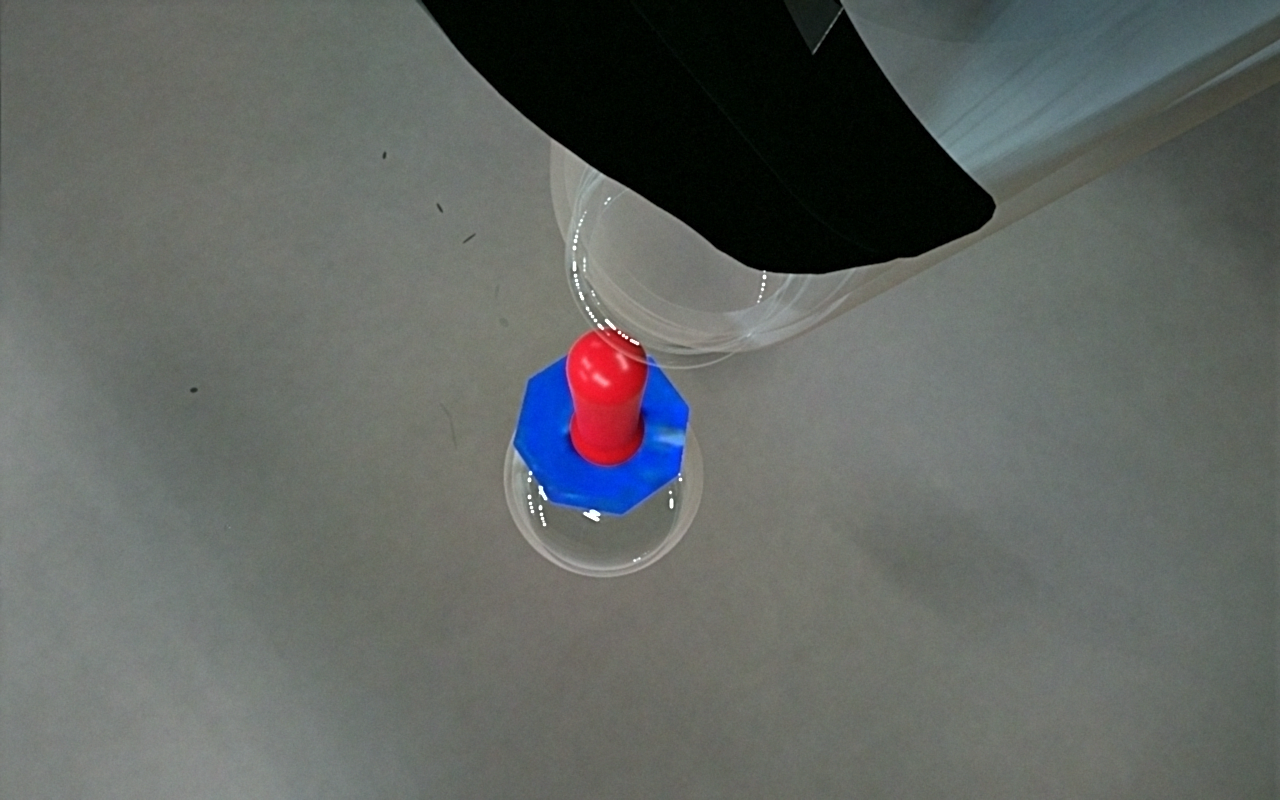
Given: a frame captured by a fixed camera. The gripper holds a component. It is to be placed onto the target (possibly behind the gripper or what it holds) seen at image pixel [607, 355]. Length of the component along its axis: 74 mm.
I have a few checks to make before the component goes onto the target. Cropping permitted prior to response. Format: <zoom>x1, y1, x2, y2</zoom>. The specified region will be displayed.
<zoom>510, 130, 840, 460</zoom>
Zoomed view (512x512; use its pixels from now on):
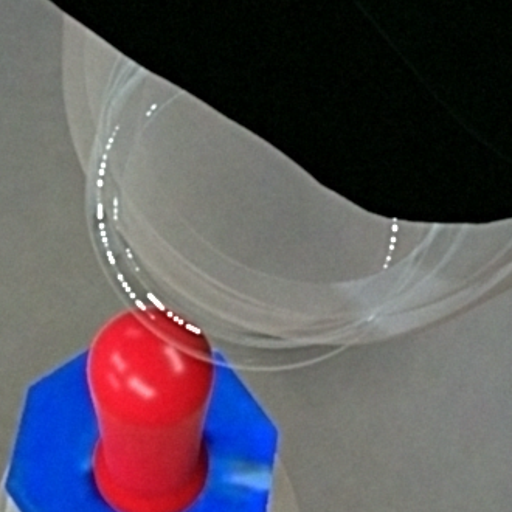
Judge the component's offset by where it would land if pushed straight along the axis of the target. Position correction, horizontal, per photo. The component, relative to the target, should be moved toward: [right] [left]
Left
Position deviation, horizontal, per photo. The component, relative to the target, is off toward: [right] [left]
Right
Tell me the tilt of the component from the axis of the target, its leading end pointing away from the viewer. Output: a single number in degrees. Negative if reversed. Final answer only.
10
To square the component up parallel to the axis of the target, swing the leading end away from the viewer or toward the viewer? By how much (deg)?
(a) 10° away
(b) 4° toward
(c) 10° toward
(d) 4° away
c
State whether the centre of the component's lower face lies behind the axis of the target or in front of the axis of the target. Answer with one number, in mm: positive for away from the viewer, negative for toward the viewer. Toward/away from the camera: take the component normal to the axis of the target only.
1
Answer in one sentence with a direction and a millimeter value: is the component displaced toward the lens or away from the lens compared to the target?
It is displaced 1 mm away from the lens.
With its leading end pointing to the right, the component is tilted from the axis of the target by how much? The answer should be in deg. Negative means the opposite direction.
-7
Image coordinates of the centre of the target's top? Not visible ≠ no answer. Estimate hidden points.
[151, 349]
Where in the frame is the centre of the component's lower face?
[254, 207]
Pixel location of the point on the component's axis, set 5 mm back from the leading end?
[269, 181]
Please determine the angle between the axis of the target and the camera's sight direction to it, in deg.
22
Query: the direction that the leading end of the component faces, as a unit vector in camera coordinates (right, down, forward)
[-0.15, 0.11, 0.98]
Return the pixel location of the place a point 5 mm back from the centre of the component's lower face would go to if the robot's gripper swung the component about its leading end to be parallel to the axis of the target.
[261, 167]
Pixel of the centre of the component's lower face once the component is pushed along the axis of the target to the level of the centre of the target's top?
[226, 349]
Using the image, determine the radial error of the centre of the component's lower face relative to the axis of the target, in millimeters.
7
